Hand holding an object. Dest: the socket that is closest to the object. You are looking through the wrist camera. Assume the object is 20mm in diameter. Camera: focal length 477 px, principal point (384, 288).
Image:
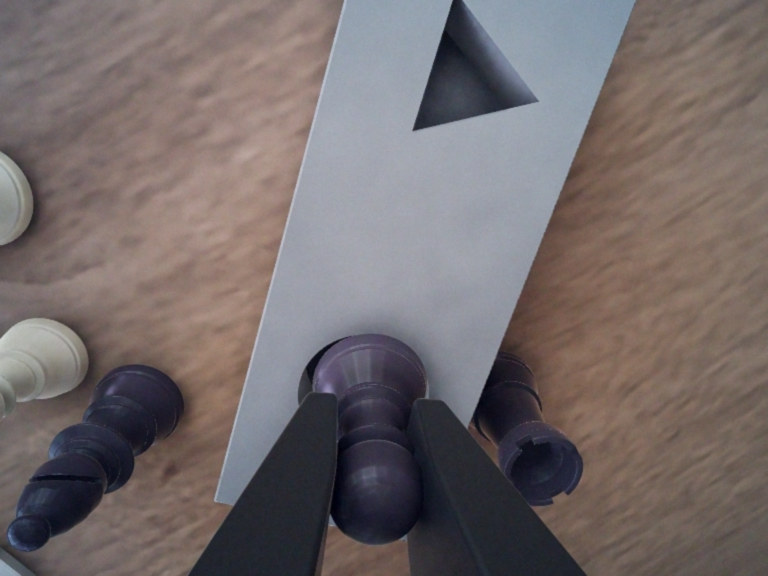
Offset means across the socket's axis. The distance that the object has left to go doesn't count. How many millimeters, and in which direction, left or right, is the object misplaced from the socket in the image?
1.2 mm, right
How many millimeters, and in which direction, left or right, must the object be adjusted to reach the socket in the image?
1.2 mm, left
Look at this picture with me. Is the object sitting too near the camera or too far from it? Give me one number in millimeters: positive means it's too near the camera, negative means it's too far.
+3.8 mm
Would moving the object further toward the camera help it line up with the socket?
No
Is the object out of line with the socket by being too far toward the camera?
Yes
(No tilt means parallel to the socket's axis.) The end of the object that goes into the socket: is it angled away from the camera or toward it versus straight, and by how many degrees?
Toward the camera, 4°
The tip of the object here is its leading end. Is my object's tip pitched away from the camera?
No.
